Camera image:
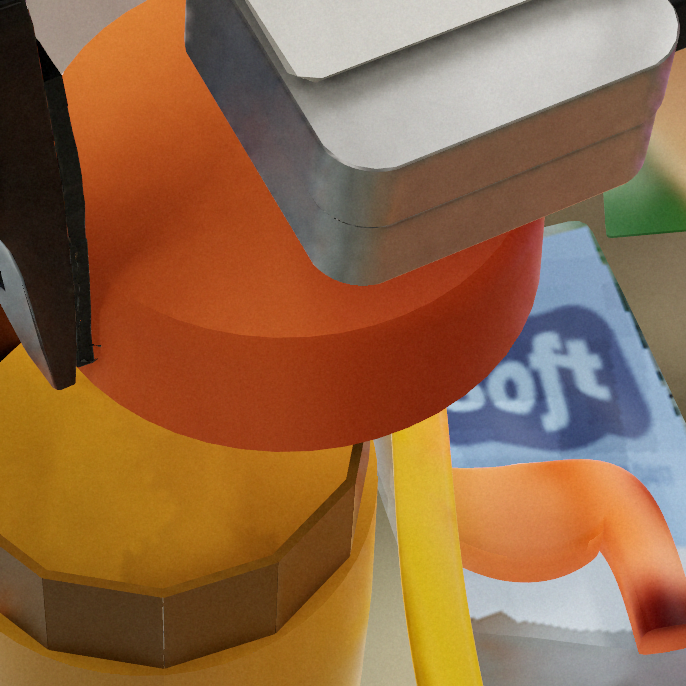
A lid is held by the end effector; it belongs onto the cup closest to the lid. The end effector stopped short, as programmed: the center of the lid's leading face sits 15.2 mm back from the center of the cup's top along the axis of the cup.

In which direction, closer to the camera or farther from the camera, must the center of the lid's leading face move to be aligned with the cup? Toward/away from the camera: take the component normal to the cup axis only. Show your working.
Lower end at (289, 253), cup at (148, 399)
Gap along the axis ≈ 15.2 mm
Pushed straight on, it lands at (287, 314)
Its miss has a component of 85.1 px farther from the camera
Scale that way ≈ 5.93 px/mm
Offset = 85.1 / 5.93 = 14.4 mm
Answer: Closer
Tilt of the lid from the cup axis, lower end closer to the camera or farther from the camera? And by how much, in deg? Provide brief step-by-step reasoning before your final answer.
Lower end at (289, 253)
10 mm back along its center line: (288, 207)
If it were straight, that would be at (290, 212)
The difference has a component of 5.2 px farther from the camera
At about 5.96 px/mm, that's 5.2 / 5.96 = 0.9 mm
Its rear end leans asin(0.9 / 10) = 5° that way, so its lower end points closer to the camera
Answer: Closer, 5°
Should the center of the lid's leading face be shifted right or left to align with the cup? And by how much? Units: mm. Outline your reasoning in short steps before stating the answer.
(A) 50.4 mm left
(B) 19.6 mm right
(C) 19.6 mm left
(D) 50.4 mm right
Lower end at (289, 253), cup at (148, 399)
Gap along the axis ≈ 15.2 mm
Pushed straight on, it lands at (287, 314)
Its miss has a component of 138.7 px right
Scale that way ≈ 7.08 px/mm
Offset = 138.7 / 7.08 = 19.6 mm
Answer: C
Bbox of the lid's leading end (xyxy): [35, 68, 541, 457]
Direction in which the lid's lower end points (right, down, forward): [-0.04, 0.62, 0.78]
